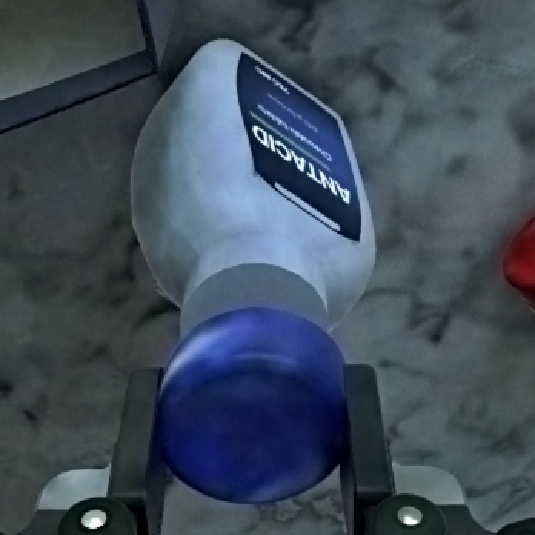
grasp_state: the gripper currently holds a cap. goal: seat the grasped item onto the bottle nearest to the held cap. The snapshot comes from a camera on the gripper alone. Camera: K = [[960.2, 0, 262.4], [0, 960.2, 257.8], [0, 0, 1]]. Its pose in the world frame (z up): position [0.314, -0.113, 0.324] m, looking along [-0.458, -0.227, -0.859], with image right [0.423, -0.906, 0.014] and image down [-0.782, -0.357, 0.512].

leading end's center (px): (255, 383)
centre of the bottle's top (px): (255, 328)
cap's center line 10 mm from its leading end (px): (255, 415)
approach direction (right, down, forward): [-0.01, -0.51, 0.86]
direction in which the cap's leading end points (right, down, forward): [-0.01, -0.52, 0.85]
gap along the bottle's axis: 0.0333 m
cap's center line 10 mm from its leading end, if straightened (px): (255, 415)
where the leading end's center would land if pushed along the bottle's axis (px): (254, 296)

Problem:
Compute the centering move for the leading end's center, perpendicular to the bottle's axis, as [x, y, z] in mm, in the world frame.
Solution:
[-8.4, -4.1, 0.0]

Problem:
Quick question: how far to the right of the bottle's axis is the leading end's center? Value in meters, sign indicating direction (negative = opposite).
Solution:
-0.0001

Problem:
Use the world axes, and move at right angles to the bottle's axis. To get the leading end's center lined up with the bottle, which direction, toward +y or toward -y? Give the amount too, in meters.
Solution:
0.0041 m -y

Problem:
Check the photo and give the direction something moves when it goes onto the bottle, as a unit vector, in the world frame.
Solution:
[0.00, 0.00, -1.00]

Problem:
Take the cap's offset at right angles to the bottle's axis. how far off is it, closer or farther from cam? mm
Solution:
closer, 9.3 mm

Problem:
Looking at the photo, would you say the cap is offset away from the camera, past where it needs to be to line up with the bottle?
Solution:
No
